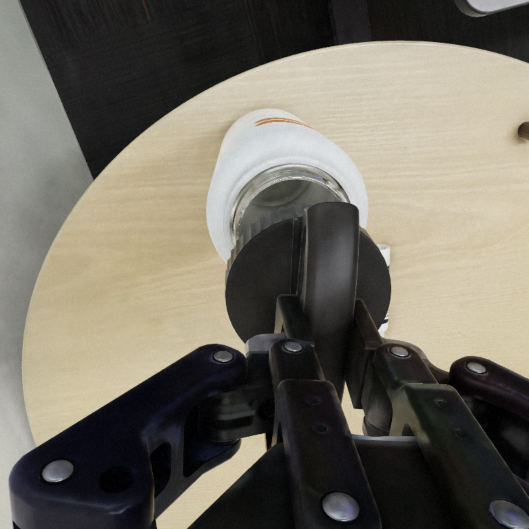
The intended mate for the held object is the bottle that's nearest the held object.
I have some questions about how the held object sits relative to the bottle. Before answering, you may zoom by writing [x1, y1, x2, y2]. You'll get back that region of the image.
[190, 110, 460, 380]
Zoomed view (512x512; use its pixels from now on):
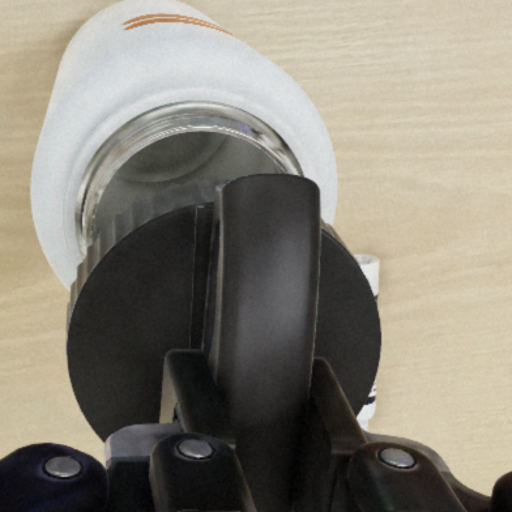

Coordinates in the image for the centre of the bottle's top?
[198, 236]

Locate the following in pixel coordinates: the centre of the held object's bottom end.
[214, 319]

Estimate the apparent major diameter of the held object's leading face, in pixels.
295 px

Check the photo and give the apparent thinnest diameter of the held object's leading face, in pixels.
270 px

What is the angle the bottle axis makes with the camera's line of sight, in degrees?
18.6°

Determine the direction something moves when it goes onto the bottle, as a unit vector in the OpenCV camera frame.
[-0.05, -0.36, 0.93]

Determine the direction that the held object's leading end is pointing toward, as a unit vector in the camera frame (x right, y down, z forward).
[-0.04, -0.34, 0.94]

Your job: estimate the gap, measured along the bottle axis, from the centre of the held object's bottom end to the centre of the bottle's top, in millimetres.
25.3 mm

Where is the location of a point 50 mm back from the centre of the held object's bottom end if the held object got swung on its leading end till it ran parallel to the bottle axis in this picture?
[247, 424]

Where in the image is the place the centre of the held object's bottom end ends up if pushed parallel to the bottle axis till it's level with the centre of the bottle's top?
[202, 281]

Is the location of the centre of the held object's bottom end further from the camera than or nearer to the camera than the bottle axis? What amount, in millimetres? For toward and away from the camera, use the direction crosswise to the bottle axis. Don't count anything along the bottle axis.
Further, 12.2 mm

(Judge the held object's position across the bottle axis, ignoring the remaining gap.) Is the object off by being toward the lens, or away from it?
Away from the lens, 12.2 mm.

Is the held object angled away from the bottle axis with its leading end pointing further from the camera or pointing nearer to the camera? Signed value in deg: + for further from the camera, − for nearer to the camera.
1.5

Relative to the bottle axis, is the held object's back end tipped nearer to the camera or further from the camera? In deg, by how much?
Nearer, 1.5°
